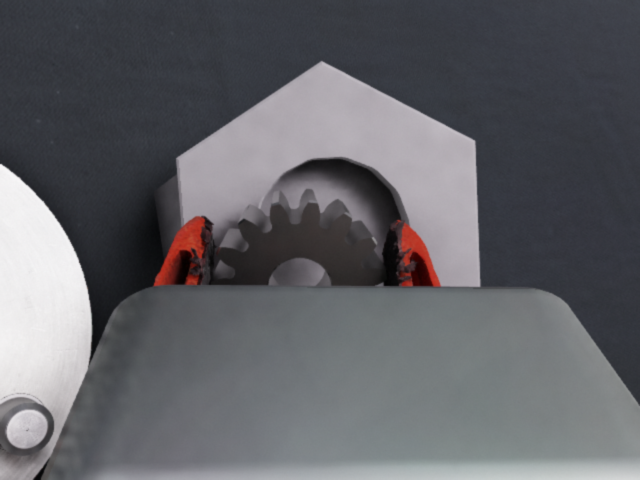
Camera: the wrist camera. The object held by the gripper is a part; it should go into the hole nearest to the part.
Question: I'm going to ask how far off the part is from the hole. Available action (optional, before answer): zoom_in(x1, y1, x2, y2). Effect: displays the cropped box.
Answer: zoom_in(190, 70, 540, 420)
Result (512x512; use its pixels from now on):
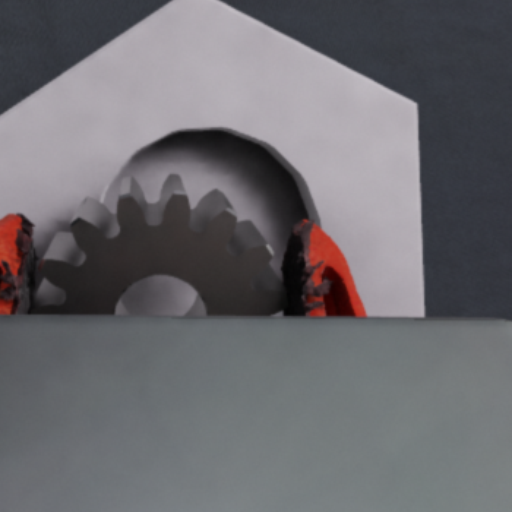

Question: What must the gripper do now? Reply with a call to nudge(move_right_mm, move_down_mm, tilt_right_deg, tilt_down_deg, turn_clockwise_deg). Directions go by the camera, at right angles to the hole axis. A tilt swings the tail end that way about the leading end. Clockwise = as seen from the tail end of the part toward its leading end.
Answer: nudge(9.7, -7.5, -1, -6, 0)
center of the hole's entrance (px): [207, 242]
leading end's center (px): [158, 285]
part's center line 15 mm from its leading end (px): [159, 305]
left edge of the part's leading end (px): [44, 286]
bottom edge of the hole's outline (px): [207, 356]
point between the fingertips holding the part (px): [159, 257]
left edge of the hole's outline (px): [91, 242]
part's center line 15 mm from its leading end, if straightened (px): [158, 296]
